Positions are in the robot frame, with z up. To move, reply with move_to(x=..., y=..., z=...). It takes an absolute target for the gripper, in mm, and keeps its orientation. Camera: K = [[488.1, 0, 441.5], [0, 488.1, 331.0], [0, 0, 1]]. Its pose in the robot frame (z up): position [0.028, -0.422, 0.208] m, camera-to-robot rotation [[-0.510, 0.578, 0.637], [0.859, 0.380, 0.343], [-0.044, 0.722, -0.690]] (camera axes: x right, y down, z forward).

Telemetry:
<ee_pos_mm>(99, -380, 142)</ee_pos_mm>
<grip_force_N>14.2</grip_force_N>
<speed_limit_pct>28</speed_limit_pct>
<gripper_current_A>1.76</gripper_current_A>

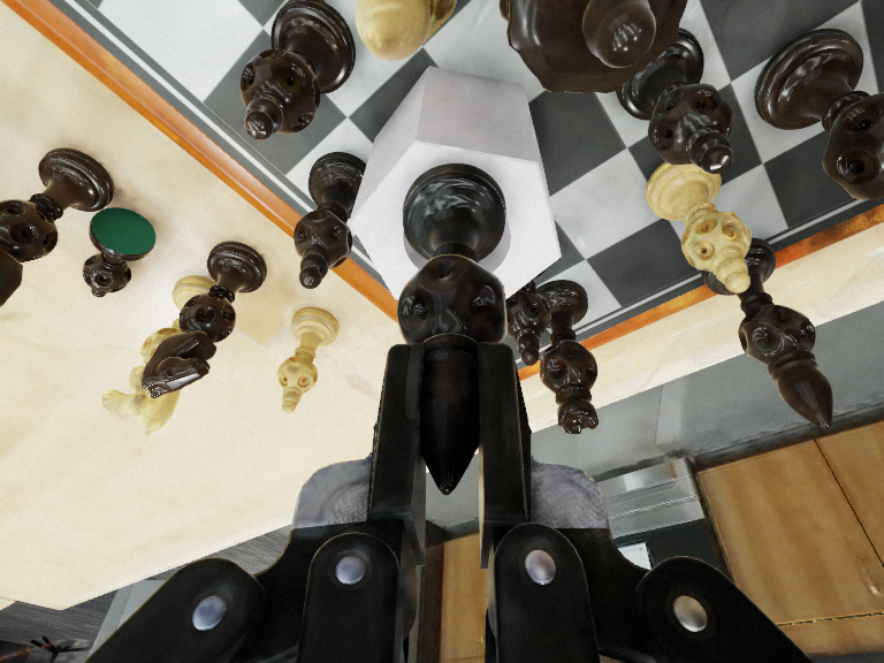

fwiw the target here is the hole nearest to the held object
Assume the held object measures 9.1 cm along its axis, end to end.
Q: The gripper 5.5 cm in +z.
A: move_to(x=99, y=-380, z=197)
